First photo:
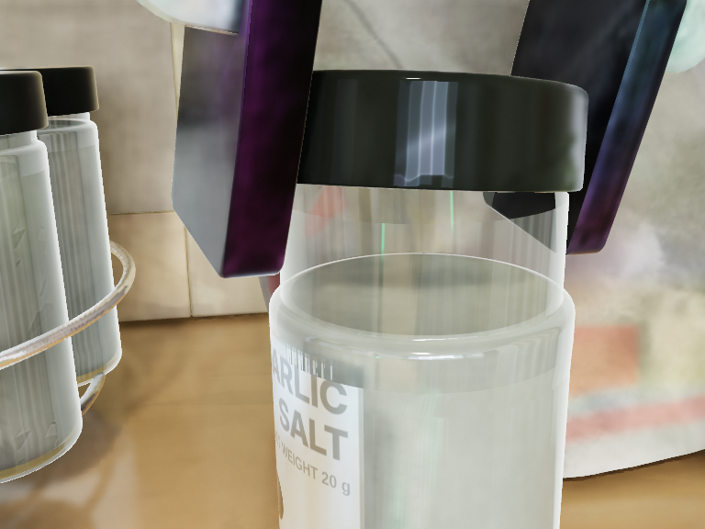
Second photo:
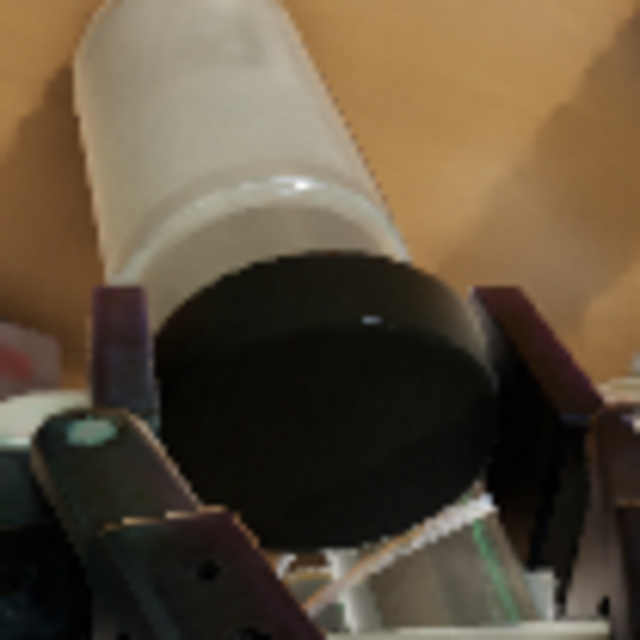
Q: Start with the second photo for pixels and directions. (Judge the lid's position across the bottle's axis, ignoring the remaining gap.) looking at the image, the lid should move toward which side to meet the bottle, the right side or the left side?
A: the left side

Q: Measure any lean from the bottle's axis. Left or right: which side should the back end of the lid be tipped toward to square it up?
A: Right

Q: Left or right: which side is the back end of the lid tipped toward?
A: Left

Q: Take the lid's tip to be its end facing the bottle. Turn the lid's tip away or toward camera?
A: away

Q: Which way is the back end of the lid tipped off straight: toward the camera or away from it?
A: The back end is tipped away from the camera.

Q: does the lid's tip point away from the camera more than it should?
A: no
